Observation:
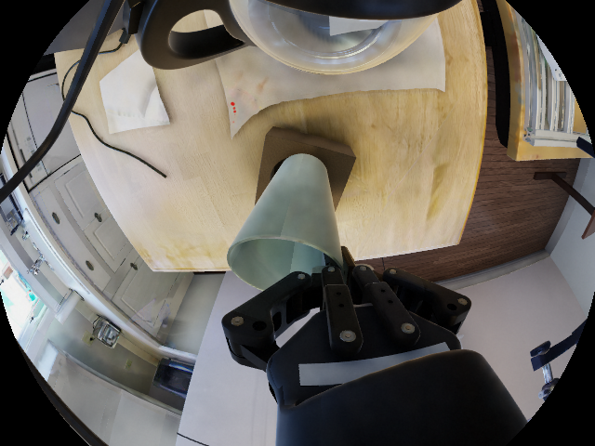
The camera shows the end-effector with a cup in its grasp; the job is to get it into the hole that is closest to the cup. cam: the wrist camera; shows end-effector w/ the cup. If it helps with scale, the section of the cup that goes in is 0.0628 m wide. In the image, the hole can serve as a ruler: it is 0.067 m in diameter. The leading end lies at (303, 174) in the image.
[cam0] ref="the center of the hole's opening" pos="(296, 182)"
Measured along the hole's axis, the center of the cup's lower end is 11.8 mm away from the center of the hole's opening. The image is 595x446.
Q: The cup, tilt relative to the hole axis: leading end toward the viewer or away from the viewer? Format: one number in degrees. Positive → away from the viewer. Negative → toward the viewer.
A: -10
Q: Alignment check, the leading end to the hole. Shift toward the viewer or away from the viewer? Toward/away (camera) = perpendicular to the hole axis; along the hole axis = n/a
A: Away
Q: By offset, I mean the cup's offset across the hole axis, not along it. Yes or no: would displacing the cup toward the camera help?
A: No
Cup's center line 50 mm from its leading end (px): (297, 203)
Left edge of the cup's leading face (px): (280, 170)
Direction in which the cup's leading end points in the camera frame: [0.13, -0.73, 0.67]
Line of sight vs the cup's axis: 34°
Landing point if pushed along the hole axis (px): (303, 170)
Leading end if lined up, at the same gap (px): (296, 186)
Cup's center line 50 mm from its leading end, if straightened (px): (301, 195)
